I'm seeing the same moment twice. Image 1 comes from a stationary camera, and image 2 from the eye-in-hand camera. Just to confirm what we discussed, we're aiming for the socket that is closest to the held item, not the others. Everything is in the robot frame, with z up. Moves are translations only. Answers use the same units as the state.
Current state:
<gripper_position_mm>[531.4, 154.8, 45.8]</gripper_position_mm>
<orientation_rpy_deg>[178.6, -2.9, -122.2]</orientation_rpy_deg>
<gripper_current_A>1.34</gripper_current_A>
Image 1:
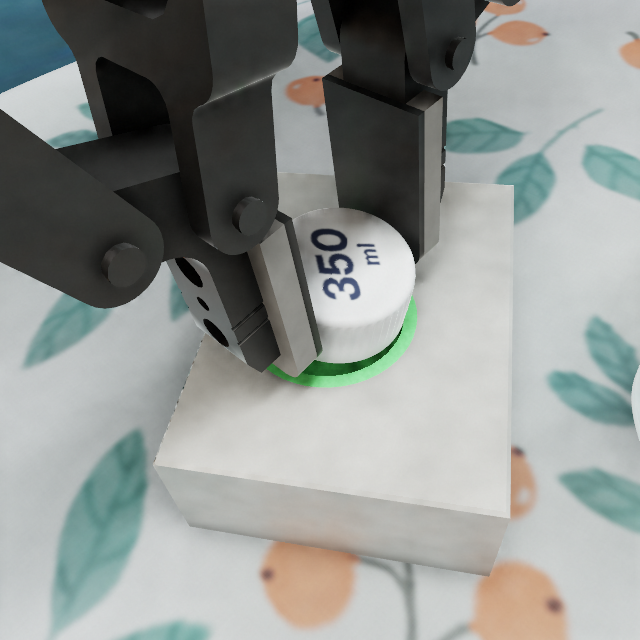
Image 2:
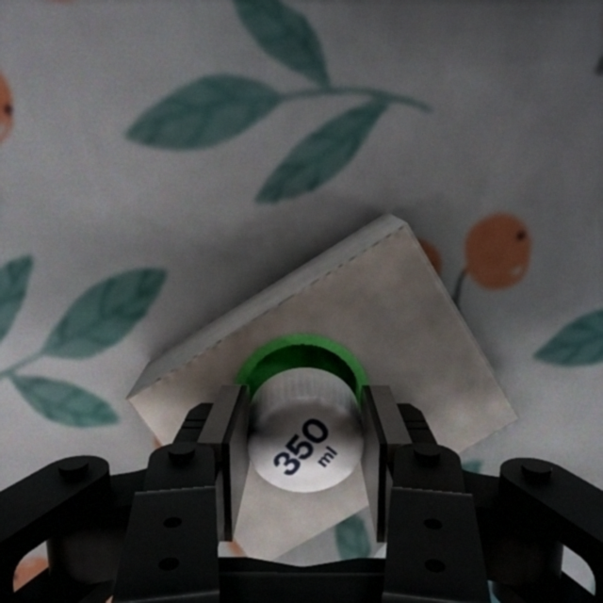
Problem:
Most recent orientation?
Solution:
[178.6, -2.9, -122.2]

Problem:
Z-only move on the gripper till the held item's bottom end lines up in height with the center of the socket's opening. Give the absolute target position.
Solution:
[531.4, 154.8, 40.8]

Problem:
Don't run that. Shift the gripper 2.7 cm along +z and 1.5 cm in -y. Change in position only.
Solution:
[0.0, -15.0, 27.0]
